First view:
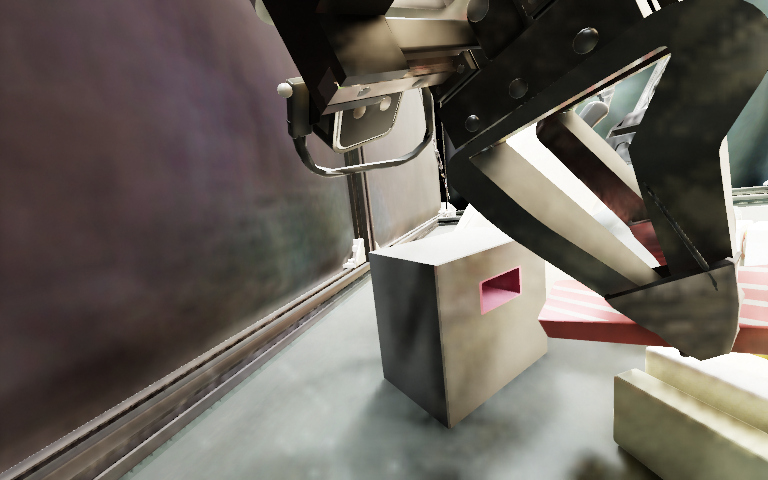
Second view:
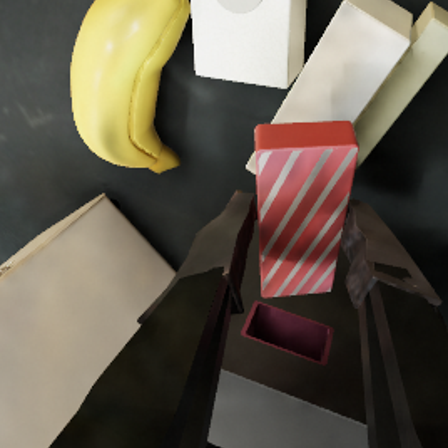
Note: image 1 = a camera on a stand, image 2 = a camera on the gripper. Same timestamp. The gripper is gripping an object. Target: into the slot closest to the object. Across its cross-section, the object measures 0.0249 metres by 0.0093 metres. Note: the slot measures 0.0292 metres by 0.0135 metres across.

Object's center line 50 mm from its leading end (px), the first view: [740, 307]
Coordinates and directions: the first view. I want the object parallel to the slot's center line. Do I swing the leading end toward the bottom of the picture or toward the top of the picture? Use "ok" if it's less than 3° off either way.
Up
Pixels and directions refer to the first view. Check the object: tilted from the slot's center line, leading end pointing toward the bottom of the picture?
Yes
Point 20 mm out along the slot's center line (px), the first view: [546, 298]
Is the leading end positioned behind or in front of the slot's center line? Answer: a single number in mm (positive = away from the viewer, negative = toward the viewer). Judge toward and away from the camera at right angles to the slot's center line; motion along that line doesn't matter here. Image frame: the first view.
3.0
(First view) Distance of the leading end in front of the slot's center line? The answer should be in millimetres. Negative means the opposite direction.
-3.0
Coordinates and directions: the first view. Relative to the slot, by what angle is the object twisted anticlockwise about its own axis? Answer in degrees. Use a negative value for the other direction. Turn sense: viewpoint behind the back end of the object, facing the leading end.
22.7
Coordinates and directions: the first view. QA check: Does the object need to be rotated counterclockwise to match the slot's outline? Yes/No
No
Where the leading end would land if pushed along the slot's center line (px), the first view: [504, 296]
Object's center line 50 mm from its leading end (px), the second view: [301, 197]
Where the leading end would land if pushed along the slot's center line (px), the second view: [287, 320]
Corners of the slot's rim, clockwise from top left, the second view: [258, 303], [329, 328], [322, 362], [245, 334]
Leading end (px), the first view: [551, 307]
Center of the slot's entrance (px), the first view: [502, 288]
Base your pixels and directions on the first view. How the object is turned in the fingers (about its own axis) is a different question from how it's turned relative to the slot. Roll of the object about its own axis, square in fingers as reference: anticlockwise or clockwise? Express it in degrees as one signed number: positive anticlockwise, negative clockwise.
7.6
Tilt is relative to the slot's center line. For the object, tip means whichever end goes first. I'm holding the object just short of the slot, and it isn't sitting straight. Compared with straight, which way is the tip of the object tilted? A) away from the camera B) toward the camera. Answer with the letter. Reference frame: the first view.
A
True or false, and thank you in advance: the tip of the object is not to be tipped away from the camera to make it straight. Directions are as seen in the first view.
True
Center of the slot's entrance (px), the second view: [288, 331]
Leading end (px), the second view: [295, 282]
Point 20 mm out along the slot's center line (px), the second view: [296, 294]
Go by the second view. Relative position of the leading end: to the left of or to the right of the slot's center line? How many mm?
Left, 1.1 mm
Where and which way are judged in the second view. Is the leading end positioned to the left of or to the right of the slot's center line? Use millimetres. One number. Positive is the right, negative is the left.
-1.1
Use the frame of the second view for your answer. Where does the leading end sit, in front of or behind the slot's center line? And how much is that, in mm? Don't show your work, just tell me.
Behind, 4.2 mm
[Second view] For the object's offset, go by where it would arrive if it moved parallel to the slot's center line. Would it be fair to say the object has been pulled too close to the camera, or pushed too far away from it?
pushed
